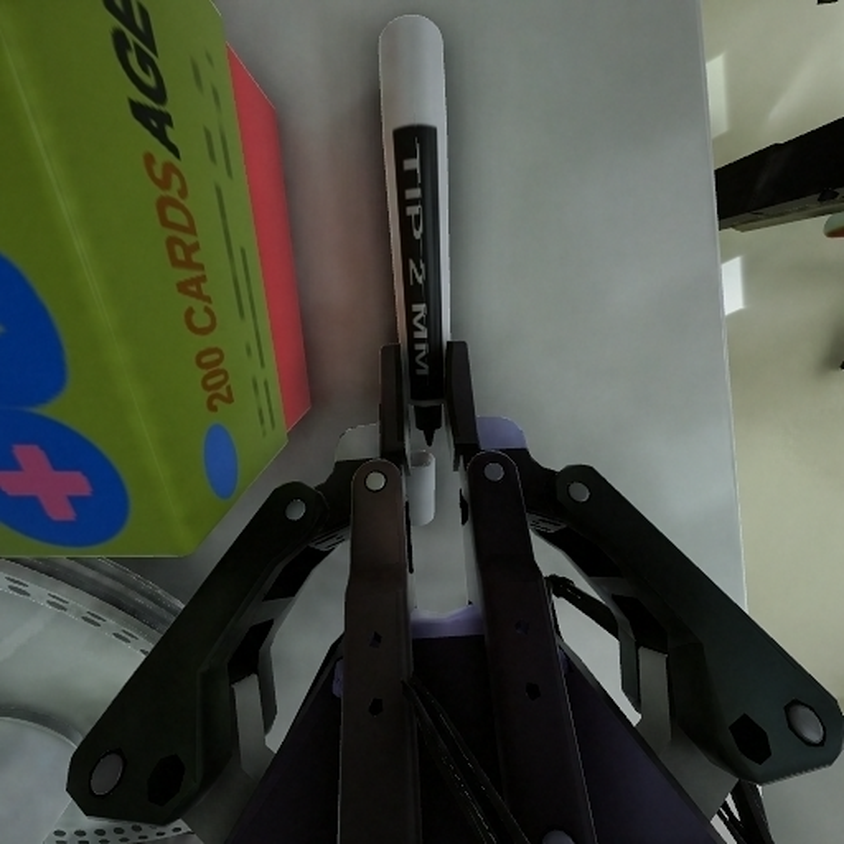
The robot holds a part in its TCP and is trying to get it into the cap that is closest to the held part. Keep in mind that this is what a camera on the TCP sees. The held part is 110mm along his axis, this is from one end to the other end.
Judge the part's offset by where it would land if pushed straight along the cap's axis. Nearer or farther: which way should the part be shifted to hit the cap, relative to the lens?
Farther

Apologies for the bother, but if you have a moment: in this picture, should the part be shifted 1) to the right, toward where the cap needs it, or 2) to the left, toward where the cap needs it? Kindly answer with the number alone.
2

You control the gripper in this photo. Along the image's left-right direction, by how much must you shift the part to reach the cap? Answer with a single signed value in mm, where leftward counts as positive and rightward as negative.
+6.5 mm

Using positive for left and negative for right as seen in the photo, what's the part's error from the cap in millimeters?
-6.5 mm
